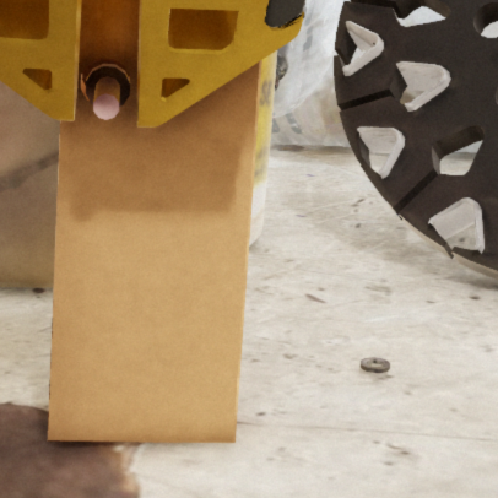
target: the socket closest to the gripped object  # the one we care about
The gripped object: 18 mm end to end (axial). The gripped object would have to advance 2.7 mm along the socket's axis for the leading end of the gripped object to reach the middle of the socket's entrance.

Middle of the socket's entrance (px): [105, 82]
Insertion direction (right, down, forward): [-0.12, -0.18, 0.98]
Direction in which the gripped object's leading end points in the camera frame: [-0.12, -0.24, 0.96]
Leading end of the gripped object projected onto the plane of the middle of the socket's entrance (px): [108, 83]
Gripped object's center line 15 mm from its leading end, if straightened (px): [107, 97]
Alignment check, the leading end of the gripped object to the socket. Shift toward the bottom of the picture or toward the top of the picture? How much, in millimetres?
Up, 0.1 mm
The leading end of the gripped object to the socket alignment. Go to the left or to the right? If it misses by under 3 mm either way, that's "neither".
neither
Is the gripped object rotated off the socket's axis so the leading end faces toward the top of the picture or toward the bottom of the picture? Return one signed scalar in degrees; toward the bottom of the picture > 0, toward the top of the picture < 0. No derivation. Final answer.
-3
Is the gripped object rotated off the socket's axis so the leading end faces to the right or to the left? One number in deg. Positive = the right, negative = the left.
0
